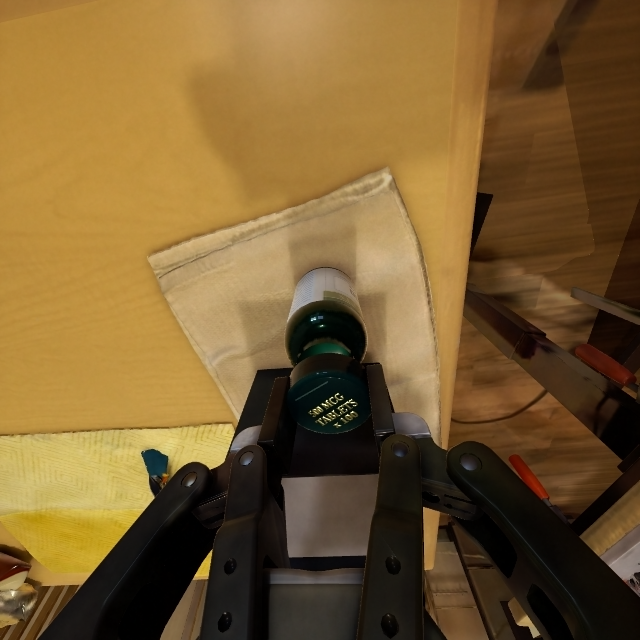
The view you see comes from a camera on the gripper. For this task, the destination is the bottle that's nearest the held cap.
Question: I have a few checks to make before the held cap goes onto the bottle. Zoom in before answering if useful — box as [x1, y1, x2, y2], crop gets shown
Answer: [260, 310, 400, 450]
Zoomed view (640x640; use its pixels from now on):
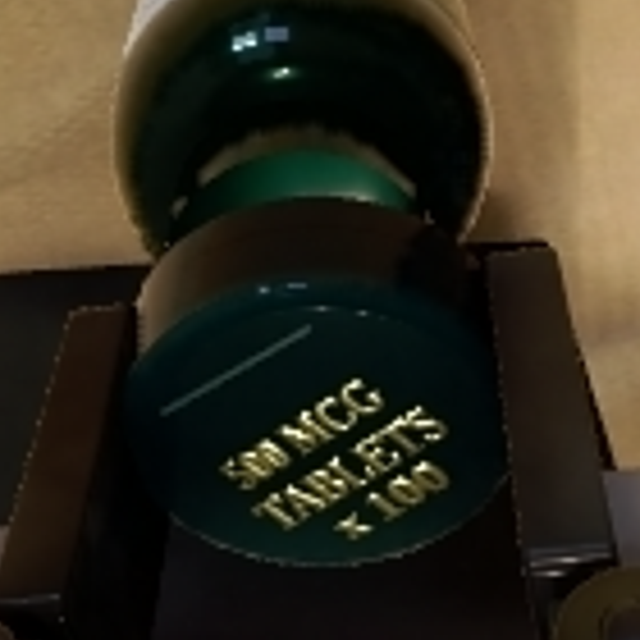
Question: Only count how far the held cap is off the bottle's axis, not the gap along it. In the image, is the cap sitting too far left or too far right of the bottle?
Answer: Right
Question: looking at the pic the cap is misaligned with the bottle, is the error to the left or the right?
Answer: to the right
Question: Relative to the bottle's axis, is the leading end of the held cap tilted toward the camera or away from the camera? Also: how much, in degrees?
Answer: 4.0° toward
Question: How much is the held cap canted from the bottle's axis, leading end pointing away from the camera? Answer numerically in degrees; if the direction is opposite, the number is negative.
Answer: -4.0
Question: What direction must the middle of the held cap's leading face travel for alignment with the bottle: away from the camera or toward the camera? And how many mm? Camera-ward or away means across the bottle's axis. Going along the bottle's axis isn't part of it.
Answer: 3.5 mm toward
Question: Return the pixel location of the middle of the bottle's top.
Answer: (300, 267)
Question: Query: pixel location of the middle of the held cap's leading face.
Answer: (318, 339)
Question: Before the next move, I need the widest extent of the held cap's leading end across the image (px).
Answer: 371
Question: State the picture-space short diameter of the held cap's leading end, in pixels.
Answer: 273
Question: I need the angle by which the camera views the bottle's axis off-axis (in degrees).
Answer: 37.1
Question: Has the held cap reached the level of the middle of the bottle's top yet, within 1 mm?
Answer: No
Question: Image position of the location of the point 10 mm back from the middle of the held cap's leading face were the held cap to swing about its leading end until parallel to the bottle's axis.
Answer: (319, 406)
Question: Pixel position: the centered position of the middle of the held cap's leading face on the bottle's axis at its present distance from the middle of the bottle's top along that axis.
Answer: (301, 313)
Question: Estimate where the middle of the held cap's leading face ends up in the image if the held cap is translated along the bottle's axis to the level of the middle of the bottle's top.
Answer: (317, 292)
